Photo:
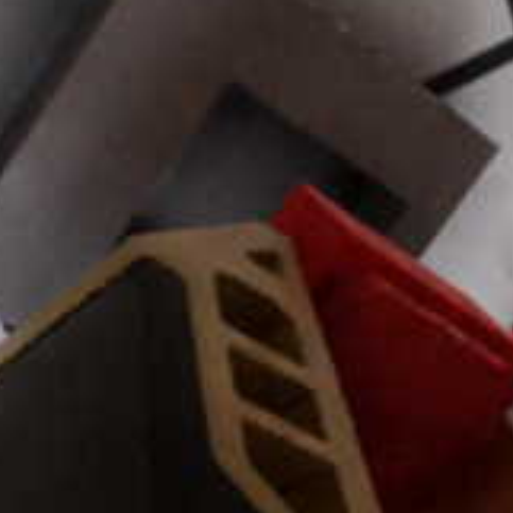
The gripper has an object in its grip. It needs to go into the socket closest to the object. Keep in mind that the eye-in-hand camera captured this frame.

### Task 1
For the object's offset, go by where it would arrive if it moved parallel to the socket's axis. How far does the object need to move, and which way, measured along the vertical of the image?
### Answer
3.6 mm toward the top
